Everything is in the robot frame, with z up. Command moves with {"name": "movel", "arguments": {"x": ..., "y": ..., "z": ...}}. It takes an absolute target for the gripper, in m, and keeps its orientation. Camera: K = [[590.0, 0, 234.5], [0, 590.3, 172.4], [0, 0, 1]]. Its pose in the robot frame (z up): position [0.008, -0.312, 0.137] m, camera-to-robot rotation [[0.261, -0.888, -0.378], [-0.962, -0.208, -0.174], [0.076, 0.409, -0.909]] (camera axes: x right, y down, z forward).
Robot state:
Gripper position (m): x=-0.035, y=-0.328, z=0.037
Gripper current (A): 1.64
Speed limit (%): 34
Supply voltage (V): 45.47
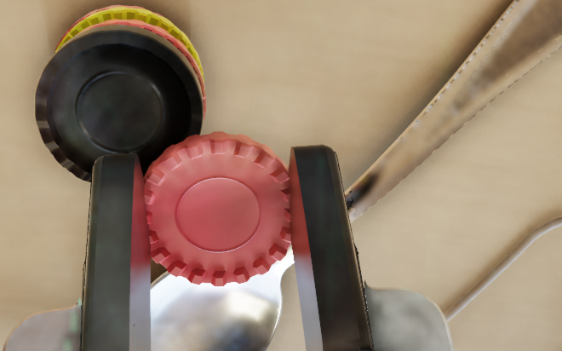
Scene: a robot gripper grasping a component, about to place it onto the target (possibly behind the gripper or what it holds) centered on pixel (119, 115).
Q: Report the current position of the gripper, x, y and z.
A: x=-0.035, y=-0.328, z=0.037
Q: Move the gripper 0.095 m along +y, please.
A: {"name": "movel", "arguments": {"x": -0.035, "y": -0.233, "z": 0.037}}
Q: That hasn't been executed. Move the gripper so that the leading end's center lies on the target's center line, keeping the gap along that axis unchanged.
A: {"name": "movel", "arguments": {"x": -0.022, "y": -0.306, "z": 0.037}}
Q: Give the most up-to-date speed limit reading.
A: 34%
